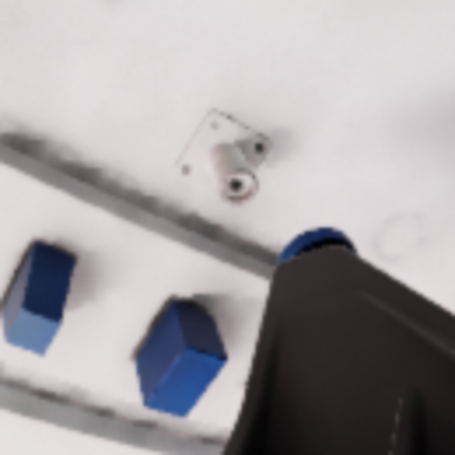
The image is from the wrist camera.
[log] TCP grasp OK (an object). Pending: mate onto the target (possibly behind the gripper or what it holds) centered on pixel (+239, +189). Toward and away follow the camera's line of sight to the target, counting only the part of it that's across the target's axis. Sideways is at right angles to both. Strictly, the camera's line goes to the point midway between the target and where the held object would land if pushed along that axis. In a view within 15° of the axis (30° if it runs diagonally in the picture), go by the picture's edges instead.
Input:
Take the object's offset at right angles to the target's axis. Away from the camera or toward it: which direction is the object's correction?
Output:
Toward the camera.
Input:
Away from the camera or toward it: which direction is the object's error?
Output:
Away from the camera.
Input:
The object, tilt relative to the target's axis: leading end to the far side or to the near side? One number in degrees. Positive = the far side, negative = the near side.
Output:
-3.9
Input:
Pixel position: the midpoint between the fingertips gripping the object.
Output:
[332, 277]
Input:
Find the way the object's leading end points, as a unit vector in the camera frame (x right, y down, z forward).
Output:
[-0.36, -0.49, 0.79]
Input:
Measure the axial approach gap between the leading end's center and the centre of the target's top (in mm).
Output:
28.5 mm
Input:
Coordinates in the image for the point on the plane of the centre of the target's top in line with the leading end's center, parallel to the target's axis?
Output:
[268, 185]
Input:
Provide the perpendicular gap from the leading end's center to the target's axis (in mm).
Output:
6.1 mm
